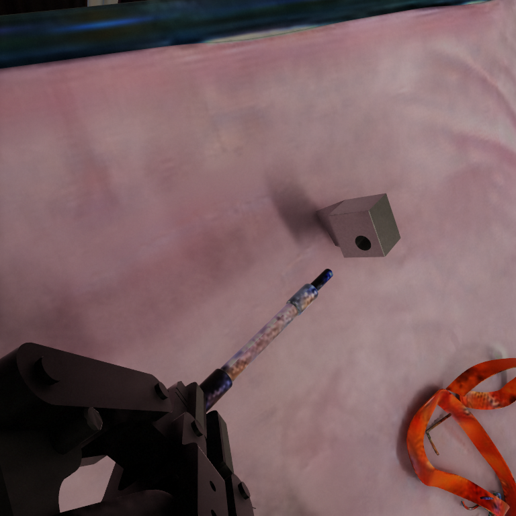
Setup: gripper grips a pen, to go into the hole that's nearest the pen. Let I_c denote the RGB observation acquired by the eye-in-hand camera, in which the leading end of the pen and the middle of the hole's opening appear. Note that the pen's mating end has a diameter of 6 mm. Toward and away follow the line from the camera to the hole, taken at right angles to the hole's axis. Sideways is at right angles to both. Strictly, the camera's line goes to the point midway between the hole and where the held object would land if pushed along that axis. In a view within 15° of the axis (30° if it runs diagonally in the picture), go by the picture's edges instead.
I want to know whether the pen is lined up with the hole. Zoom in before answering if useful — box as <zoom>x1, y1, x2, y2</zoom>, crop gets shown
<zoom>290, 180, 410, 300</zoom>
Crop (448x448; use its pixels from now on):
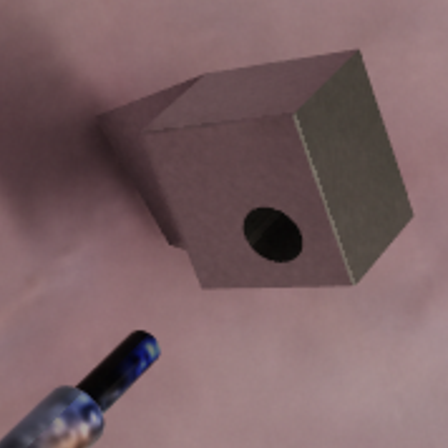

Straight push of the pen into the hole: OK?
Not yet. Move the pen 2.7 mm right and 3.0 mm towards the camera. Then push it straight in.
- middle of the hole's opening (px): (272, 235)
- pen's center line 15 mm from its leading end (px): (94, 395)
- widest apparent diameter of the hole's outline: 66 px
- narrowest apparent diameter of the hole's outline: 48 px
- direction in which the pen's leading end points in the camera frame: [0.64, -0.51, 0.57]
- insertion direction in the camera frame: [0.63, -0.53, 0.56]
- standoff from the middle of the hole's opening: 34.3 mm
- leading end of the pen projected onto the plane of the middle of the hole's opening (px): (251, 233)
